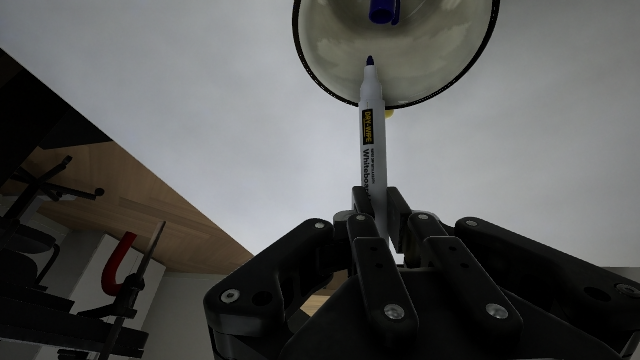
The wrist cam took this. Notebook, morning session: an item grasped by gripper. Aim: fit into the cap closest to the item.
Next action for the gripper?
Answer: Swing the item's tail end 7° left and 3° to the near side, pivoting on its leading end. Move the item 4.7 mm right and 3.2 mm to the far side. Then push it straight in.
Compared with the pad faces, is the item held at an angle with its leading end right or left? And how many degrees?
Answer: Left, 1°
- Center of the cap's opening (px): (381, 16)
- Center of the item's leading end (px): (369, 55)
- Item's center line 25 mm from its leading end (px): (371, 96)
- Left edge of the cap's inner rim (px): (370, 16)
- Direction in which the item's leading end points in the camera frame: [-0.02, -1.00, 0.06]
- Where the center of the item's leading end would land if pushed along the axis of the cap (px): (373, 12)
